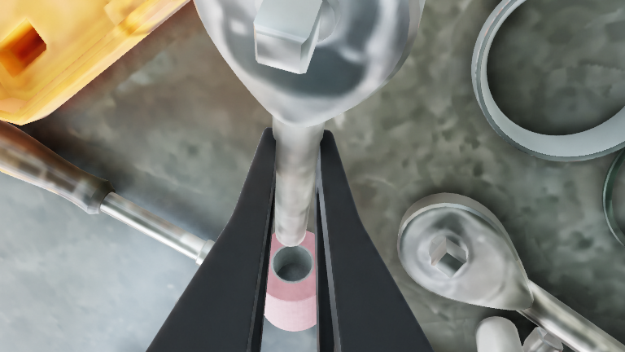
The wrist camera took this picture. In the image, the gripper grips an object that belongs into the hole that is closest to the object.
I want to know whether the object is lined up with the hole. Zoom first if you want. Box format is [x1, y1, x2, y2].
[190, 150, 380, 340]
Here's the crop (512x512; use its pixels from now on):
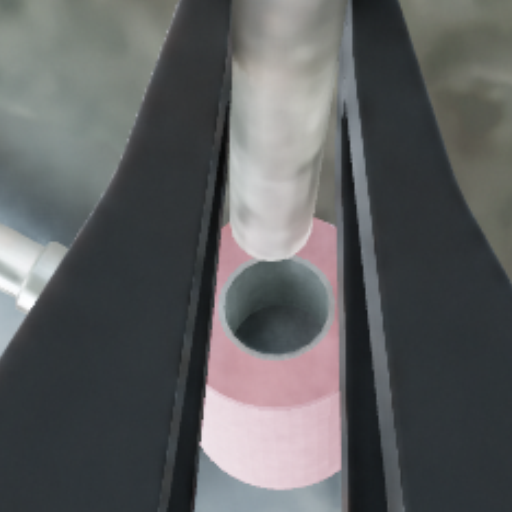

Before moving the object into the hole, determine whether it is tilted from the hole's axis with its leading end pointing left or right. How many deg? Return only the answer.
left, 3°

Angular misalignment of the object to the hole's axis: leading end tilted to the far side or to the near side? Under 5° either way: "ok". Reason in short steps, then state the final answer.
If it were straight, the object would be seen about 29° from end-on
It's seen about 19° from end-on
Its back end leans 29 - 19 = 10° to the near side, so its leading end points to the far side
So: far side
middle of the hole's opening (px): (276, 305)
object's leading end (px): (271, 224)
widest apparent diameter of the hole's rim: 105 px
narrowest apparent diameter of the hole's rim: 95 px
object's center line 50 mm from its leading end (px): (281, 88)
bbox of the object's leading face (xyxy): [230, 186, 311, 263]
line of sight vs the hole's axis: 26°
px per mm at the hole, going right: 5.8
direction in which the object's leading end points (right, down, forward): [-0.07, 0.43, 0.90]
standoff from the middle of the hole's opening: 29.0 mm
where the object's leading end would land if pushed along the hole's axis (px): (276, 307)
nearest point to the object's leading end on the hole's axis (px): (271, 223)
